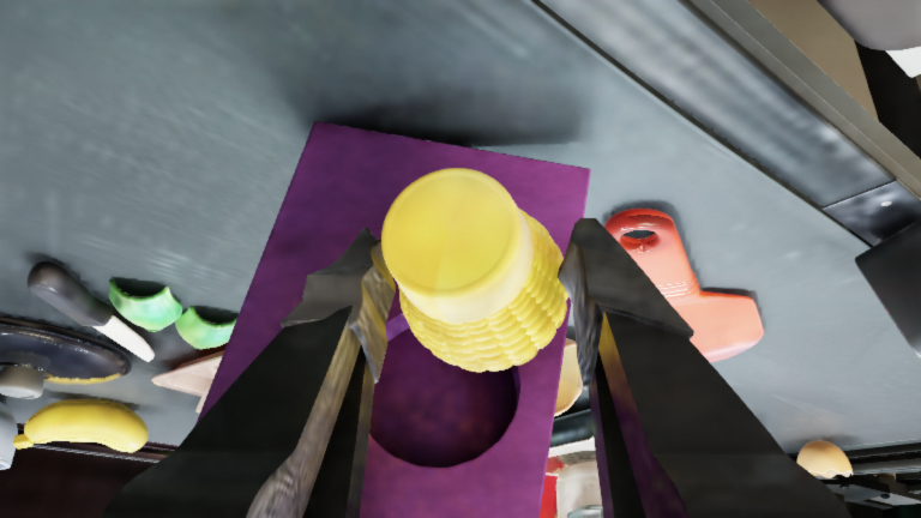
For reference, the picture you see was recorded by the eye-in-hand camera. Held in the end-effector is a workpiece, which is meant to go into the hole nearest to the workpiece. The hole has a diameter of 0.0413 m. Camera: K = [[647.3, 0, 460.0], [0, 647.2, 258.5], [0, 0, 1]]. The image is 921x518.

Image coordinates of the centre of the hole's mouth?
(437, 381)
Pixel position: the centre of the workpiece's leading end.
(488, 293)
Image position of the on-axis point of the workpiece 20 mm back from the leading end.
(470, 265)
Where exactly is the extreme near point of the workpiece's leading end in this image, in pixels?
(491, 373)
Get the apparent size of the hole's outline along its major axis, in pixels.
166
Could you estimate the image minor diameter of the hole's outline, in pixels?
161
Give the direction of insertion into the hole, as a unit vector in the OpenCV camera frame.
[0.00, 0.44, 0.90]
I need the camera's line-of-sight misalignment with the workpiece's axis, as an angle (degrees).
20
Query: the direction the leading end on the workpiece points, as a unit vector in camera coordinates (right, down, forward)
[0.23, 0.34, 0.91]
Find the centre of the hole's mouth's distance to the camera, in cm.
16.5 cm
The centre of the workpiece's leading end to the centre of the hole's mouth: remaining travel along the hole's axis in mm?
16.9 mm
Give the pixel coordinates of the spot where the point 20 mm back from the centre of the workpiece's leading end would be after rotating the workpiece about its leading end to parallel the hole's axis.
(492, 255)
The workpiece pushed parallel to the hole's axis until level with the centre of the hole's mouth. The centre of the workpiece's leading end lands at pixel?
(486, 318)
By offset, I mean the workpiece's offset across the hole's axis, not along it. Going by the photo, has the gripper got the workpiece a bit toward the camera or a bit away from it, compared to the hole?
A bit away from the camera, 16.8 mm.
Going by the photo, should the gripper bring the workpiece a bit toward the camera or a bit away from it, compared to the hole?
A bit toward the camera, 16.8 mm.
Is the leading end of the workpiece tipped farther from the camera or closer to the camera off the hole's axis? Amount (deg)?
6° farther
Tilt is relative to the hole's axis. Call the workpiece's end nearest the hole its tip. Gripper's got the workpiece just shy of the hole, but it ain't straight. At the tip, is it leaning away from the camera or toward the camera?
Away
